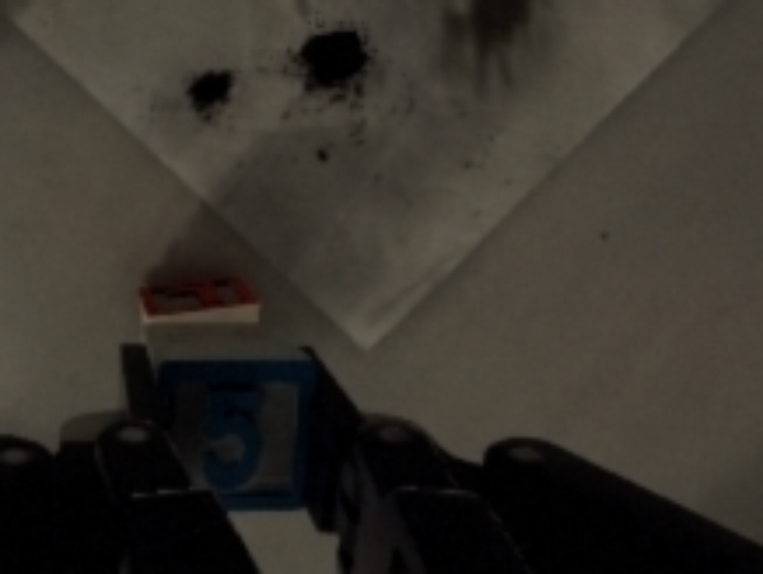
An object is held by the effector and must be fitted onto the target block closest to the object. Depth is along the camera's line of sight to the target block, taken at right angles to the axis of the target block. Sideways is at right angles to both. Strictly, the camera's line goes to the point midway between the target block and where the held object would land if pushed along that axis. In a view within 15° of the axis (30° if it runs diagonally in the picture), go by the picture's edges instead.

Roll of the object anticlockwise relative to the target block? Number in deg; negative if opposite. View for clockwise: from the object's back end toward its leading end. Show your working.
Across its leading end, its midline runs from [139, 388] to [271, 388]
Matched to the target block, that would run from [140, 397] to [271, 379]
So it's rolled about 8° clockwise
Answer: -8

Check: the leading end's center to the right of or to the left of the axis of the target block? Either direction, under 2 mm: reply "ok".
Left

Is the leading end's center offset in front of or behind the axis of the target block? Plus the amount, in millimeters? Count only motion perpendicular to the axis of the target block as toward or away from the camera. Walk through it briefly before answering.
Leading end at [205, 388], target block at [208, 365]
Gap along the axis ≈ 29.8 mm
Pushed straight on, it lands at [187, 343]
Its miss has a component of 28.1 px toward the viewer
Scale that way ≈ 3.62 px/mm
Offset = 28.1 / 3.62 = 7.8 mm
Answer: In front, 7.8 mm

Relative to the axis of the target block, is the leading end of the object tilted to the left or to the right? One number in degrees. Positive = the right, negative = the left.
-3
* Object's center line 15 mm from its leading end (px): [218, 410]
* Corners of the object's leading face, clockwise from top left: [141, 322], [274, 322], [267, 451], [138, 453]
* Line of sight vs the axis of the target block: 23°
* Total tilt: 6°
